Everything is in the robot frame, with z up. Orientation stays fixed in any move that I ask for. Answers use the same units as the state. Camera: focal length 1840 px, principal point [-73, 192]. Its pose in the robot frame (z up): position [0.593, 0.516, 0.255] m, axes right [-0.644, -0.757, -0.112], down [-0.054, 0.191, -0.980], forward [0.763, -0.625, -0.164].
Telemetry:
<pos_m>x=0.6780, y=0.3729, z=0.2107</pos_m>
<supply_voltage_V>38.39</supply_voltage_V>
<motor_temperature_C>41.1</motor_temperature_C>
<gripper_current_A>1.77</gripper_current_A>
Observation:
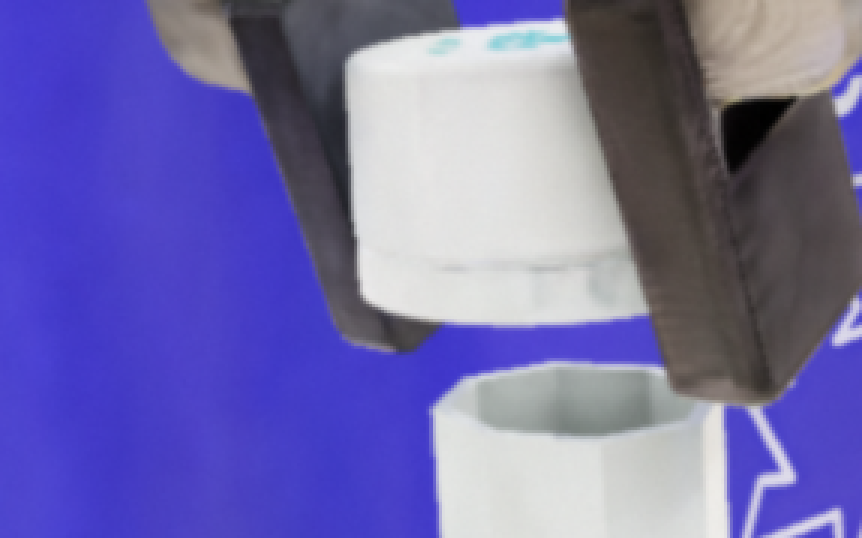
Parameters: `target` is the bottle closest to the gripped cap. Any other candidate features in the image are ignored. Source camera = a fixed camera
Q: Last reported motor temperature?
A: 41.1 C
